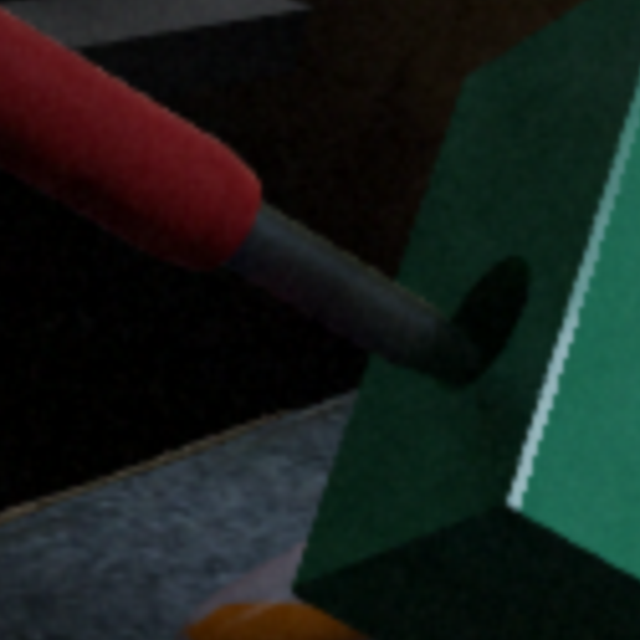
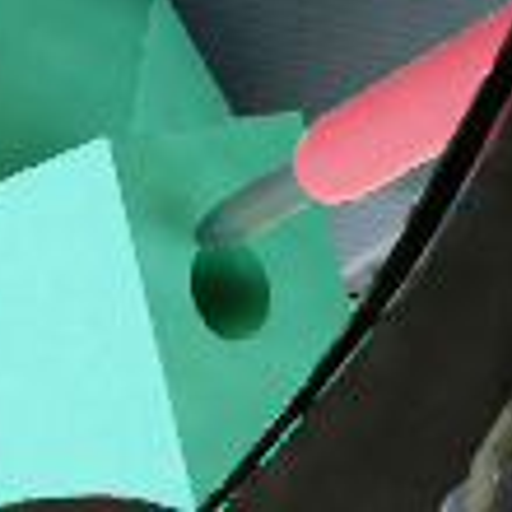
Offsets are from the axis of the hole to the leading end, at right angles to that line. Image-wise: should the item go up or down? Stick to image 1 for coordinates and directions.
Up

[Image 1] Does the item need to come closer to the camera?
No.

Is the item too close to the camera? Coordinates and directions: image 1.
Yes.

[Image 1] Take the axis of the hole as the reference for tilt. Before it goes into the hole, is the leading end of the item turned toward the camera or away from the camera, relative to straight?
away

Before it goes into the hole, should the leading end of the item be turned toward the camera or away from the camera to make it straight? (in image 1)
toward

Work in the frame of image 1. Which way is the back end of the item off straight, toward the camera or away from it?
Toward the camera, by 10°.
